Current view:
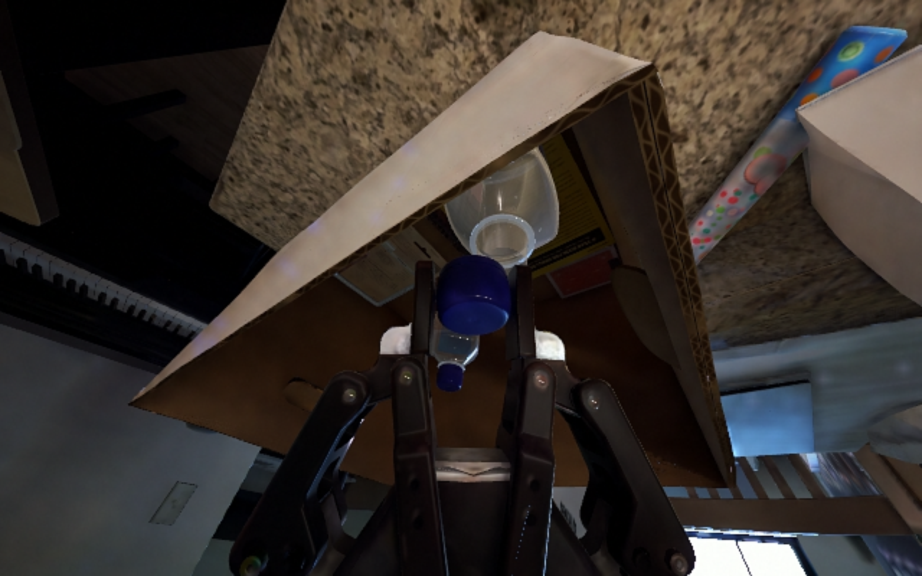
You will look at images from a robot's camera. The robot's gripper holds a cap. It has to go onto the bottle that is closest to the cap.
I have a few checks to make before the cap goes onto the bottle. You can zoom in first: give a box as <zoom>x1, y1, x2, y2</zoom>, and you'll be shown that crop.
<zoom>390, 180, 570, 360</zoom>
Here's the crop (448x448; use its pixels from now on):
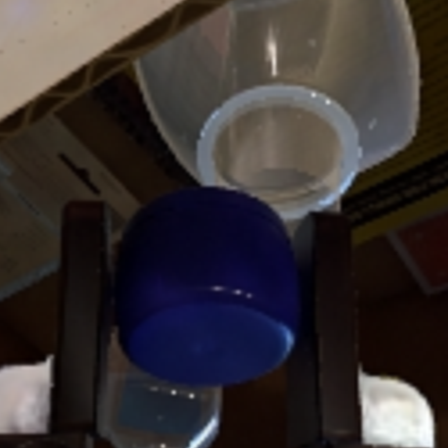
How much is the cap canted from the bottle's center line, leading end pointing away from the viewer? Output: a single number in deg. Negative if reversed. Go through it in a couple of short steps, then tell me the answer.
If it were straight, the cap would be seen about 44° from end-on
It's seen about 50° from end-on
Its back end leans 50 - 44 = 6° away from the viewer, so its leading end points toward the viewer
Answer: -6
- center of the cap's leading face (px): (204, 243)
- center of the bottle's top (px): (277, 218)
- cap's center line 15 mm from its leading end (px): (206, 311)
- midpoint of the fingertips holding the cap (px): (207, 220)
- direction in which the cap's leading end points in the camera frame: [0.00, -0.78, 0.62]
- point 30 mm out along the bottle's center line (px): (277, 345)
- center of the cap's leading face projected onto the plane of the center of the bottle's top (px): (207, 216)
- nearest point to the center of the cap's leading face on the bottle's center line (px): (277, 245)
